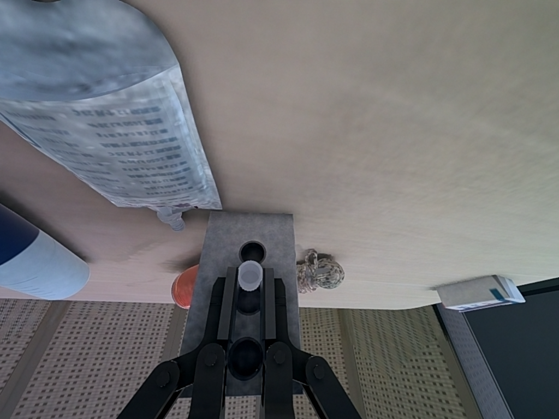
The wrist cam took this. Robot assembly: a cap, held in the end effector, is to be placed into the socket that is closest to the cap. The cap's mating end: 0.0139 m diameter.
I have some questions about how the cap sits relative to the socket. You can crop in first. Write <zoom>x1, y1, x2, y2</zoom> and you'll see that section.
<zoom>200, 220, 300, 320</zoom>
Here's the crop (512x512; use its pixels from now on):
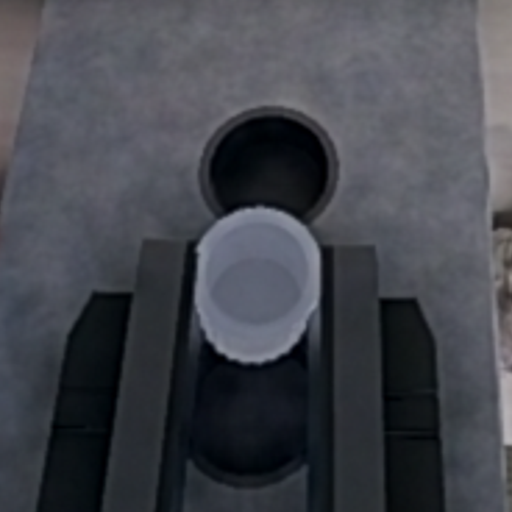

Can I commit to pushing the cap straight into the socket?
Not yet. Tilt the cap's tail end 3° left and 2° up in the image, pivoting on its leading end. Shift the cap 9 mm down in the image. Then push it straight in.

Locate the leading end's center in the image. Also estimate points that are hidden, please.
(255, 307)

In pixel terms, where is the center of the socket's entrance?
(253, 400)

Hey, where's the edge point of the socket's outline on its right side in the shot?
(322, 401)

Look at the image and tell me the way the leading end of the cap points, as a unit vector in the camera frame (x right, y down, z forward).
[-0.14, 0.53, 0.84]

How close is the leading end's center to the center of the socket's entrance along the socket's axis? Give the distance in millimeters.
Unclear when looking along the axis: probably 2 to 18 mm. A look from the side would settle it.

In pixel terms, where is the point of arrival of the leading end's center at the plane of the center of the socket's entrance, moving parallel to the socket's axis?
(258, 328)

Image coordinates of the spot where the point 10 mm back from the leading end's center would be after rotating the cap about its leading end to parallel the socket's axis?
(251, 283)
